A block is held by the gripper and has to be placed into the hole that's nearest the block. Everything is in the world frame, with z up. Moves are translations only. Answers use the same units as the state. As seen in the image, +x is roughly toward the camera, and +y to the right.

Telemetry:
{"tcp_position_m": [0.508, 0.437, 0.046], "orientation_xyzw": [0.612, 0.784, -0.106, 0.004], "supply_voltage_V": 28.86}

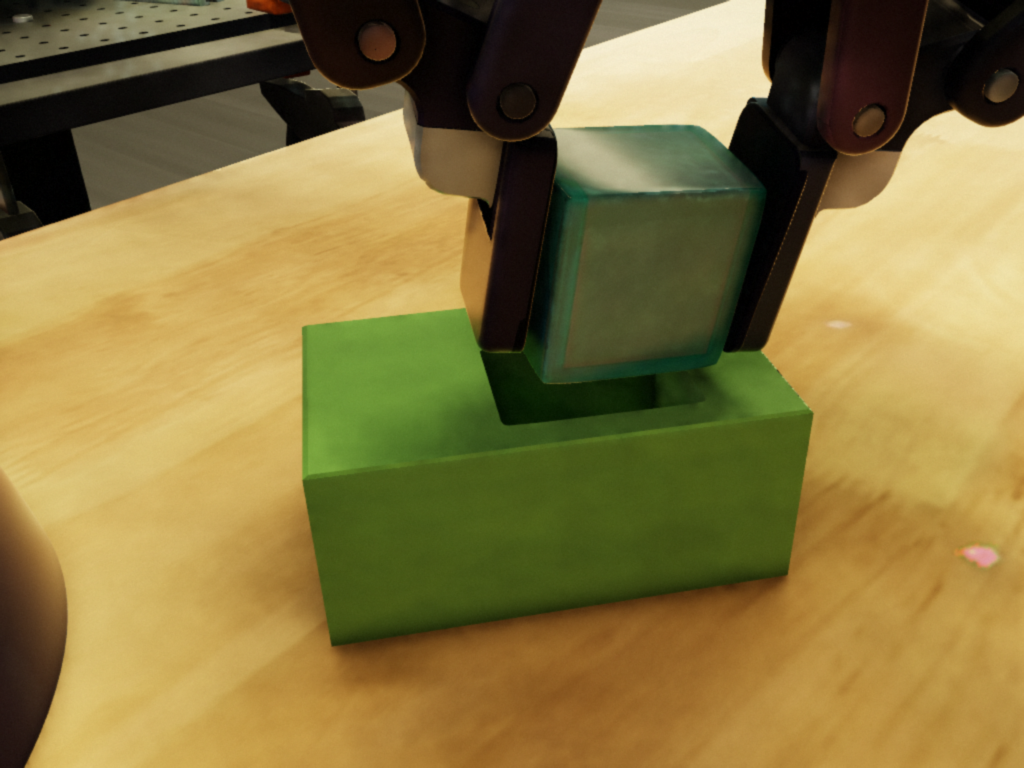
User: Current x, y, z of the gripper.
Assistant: [0.508, 0.437, 0.046]

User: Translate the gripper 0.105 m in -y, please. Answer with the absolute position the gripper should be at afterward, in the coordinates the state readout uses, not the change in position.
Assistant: [0.508, 0.332, 0.046]
